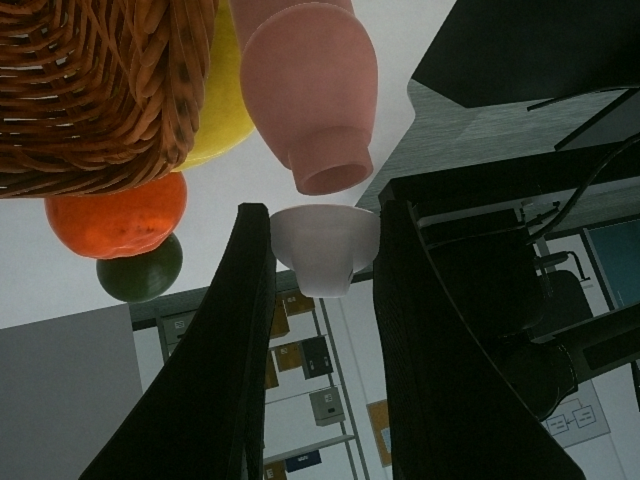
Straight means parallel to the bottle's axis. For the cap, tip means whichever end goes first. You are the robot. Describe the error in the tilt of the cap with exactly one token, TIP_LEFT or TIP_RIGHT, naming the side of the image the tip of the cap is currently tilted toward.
TIP_RIGHT
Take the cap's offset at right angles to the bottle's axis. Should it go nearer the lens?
Yes
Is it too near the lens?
No
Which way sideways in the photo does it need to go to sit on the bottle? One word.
right
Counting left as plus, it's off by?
5 mm
